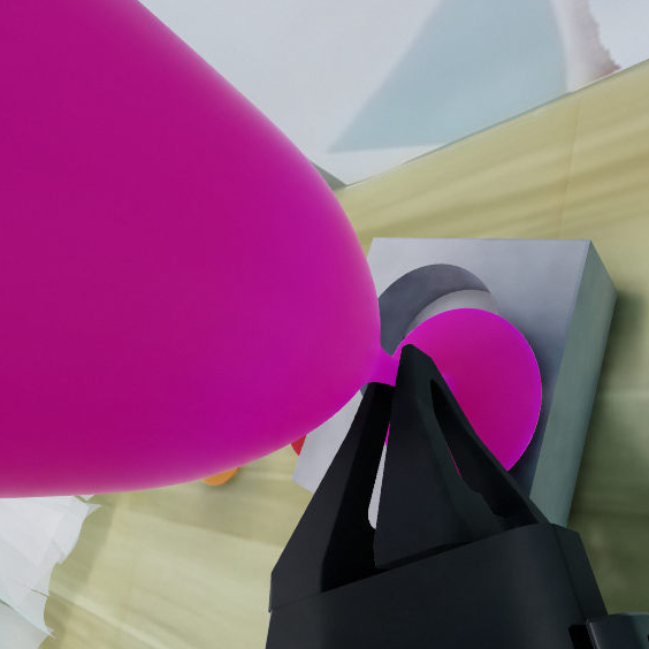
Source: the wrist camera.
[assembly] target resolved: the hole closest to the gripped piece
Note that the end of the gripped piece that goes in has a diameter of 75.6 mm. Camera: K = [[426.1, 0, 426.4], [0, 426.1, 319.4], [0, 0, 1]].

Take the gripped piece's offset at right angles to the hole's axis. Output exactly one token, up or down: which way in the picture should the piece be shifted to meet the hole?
up
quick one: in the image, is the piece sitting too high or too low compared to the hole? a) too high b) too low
b
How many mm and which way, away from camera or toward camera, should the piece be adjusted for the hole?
27.7 mm away from the camera.
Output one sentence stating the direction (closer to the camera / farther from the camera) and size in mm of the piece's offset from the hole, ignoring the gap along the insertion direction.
The piece is 27.7 mm closer to the camera.
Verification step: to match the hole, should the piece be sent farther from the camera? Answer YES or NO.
YES
